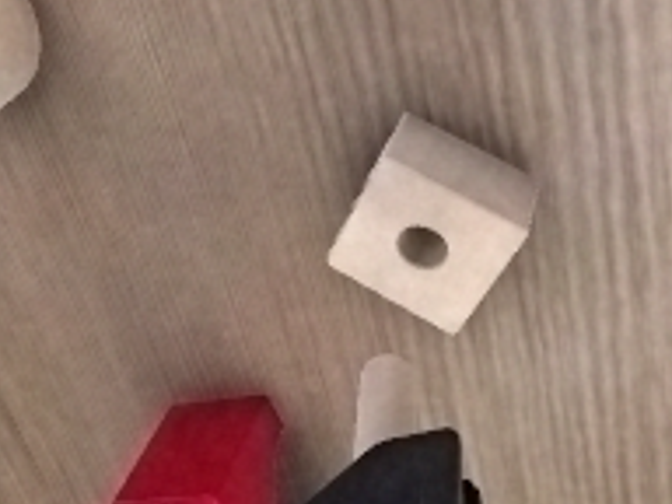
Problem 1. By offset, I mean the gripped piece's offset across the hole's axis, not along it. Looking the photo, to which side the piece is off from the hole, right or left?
Right
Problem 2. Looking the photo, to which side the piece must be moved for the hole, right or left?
Left
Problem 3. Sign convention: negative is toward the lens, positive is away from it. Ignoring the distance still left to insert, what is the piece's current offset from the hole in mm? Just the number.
7.5
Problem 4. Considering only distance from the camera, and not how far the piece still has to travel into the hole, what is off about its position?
It is too far from the camera
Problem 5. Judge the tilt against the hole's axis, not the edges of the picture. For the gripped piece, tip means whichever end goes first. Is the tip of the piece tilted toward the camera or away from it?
away
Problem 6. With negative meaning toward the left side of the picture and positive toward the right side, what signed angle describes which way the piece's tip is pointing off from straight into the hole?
-12°
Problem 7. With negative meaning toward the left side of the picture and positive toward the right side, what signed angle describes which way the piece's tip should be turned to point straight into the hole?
+12°
